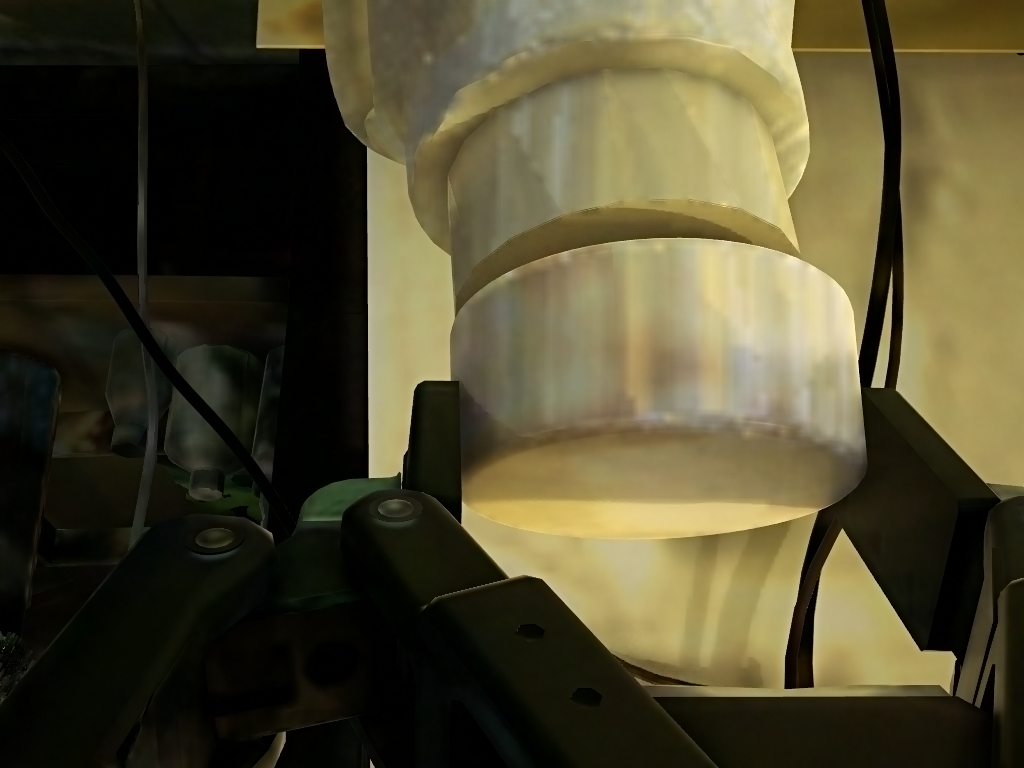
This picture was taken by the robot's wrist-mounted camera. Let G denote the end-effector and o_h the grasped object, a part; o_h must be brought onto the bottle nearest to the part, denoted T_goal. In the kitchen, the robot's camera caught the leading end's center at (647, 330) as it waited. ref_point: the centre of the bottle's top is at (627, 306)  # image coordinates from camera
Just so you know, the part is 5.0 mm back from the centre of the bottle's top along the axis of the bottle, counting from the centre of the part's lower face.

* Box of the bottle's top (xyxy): [456, 199, 800, 387]
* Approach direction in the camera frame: [-0.08, -0.88, 0.46]
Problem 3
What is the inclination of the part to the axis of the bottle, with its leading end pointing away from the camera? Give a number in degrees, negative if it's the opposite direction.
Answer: -5
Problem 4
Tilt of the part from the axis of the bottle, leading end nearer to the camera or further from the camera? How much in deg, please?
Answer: Nearer, 5 deg
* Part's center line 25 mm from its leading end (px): (655, 483)
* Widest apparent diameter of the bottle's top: 350 px
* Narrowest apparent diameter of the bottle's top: 179 px
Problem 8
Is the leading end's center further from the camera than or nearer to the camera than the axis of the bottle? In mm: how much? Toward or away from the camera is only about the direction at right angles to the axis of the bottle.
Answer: 0 mm
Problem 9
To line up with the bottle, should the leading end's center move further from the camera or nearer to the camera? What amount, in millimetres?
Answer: 0 mm
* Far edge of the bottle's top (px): (640, 384)
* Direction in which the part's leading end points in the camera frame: [0.00, -0.93, 0.37]
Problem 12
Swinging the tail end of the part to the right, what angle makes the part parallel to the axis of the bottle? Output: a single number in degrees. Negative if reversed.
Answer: 5
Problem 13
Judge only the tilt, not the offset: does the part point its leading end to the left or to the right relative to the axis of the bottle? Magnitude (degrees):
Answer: Right, 5 deg
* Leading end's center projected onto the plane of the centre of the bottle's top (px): (642, 302)
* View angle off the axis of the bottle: 59 deg
